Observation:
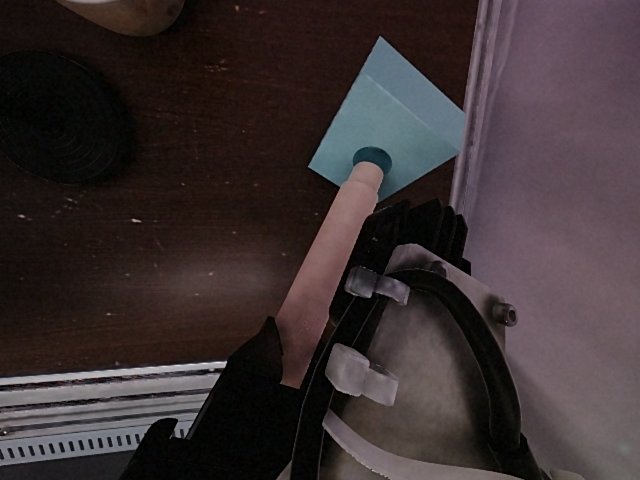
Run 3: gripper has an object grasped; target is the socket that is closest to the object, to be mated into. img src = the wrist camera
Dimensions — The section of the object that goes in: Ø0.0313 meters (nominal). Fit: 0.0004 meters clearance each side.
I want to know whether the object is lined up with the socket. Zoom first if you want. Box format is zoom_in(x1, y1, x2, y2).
zoom_in(250, 80, 480, 310)
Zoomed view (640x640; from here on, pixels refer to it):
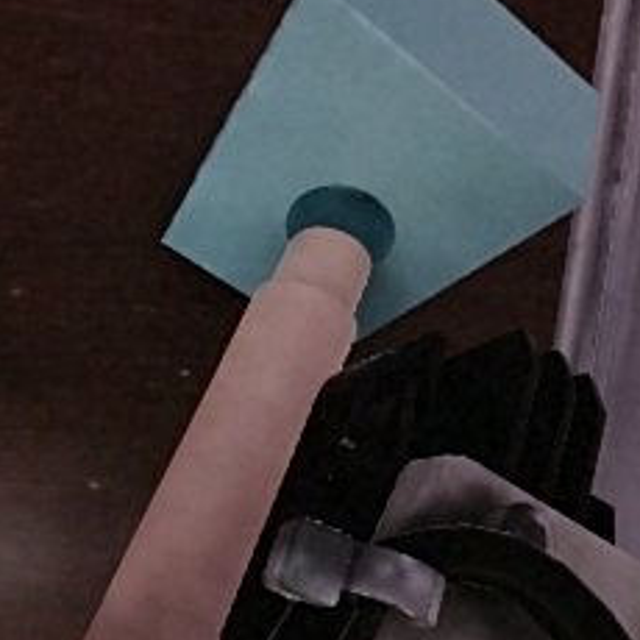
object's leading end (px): (331, 253)
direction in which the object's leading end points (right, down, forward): [0.42, -0.89, 0.17]

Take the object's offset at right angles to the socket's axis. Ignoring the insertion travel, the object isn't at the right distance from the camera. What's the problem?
It's too far from the camera.

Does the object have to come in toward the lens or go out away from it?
in
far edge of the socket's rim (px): (325, 270)
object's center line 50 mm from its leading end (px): (264, 402)

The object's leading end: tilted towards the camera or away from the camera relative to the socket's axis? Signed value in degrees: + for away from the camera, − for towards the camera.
-10.7

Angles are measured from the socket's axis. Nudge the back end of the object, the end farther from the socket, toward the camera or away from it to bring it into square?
Toward the camera
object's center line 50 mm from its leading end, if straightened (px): (281, 394)
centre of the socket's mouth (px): (338, 232)
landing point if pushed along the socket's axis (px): (336, 241)
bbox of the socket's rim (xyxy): [285, 185, 395, 273]
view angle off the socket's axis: 43.9°

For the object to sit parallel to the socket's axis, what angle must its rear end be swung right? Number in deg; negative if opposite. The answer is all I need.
+4.2
